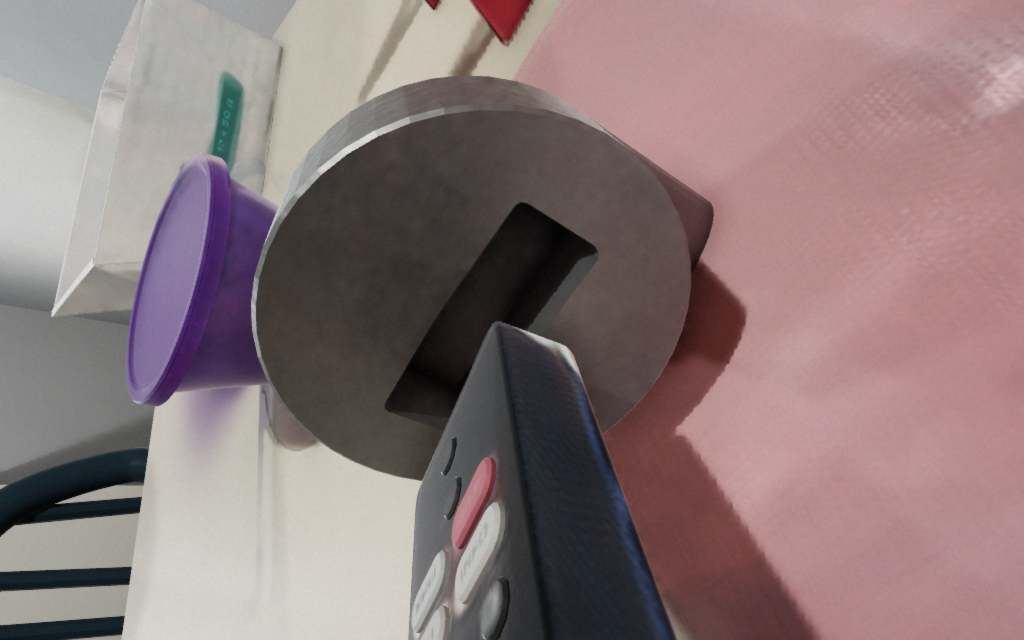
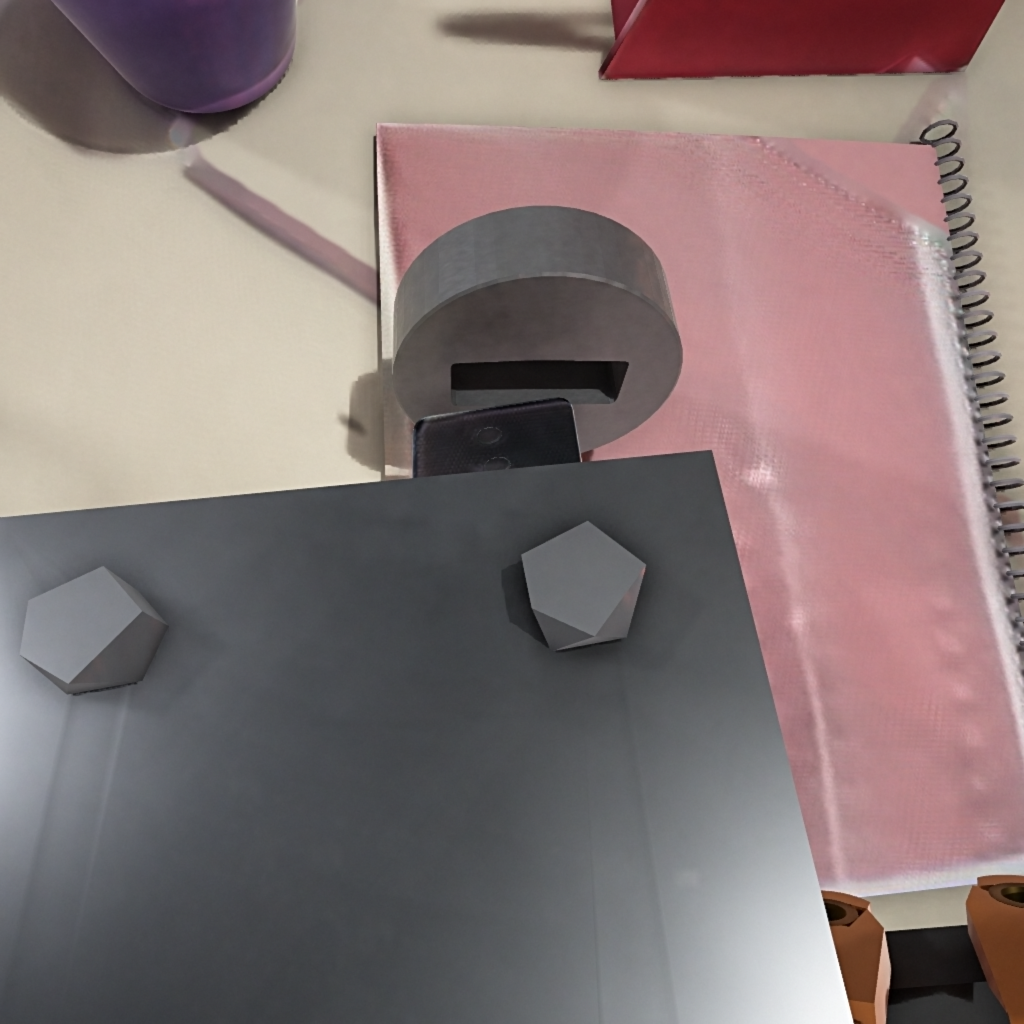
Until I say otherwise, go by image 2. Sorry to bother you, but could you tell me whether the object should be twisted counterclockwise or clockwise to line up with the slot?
Clockwise
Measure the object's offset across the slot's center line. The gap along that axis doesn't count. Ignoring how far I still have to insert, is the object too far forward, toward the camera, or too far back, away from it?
It's too far back.
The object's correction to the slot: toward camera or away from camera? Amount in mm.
Toward camera, 5 mm.
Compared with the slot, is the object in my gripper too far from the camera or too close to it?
It's too far from the camera.
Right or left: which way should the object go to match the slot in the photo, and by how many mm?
Right, 13 mm
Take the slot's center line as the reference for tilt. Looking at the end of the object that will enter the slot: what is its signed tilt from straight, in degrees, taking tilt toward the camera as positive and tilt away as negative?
-6°
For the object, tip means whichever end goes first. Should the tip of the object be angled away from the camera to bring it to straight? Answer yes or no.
no
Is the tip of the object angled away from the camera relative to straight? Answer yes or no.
yes
